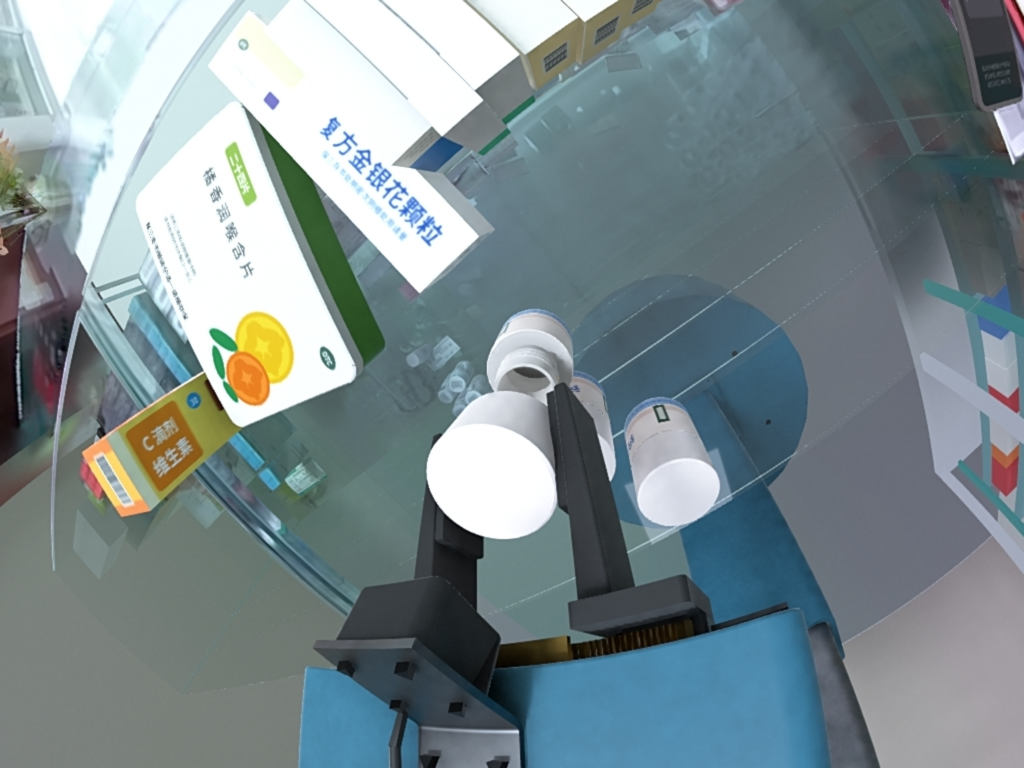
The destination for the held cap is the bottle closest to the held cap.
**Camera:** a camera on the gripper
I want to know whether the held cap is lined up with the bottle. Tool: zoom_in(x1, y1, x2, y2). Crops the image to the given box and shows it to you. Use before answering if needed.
zoom_in(420, 320, 620, 520)
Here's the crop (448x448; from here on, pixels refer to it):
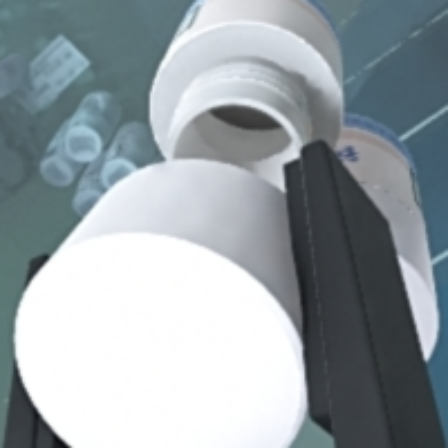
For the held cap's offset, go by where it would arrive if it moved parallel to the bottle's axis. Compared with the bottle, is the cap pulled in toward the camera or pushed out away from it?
Pushed out
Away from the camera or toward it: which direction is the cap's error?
Away from the camera.
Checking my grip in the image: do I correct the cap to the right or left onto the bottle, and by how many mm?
Right, 0.7 mm
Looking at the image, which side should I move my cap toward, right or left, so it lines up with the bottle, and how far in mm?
Right, 0.7 mm
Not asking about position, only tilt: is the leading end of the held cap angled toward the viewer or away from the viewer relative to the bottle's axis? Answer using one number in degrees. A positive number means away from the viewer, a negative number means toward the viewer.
2
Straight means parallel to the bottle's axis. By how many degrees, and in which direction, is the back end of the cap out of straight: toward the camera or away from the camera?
2°, toward the camera
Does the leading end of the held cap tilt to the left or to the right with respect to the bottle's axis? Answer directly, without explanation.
right
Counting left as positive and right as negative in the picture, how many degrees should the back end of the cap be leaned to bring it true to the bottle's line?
-8°
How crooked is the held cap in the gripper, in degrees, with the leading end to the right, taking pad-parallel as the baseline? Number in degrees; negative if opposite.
0
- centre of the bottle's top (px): (235, 162)
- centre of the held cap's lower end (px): (204, 281)
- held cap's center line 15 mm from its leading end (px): (178, 331)
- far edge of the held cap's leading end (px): (180, 384)
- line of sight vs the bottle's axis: 25°
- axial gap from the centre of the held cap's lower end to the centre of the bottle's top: 37.6 mm
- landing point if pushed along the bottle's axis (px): (228, 175)
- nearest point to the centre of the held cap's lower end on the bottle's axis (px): (212, 266)
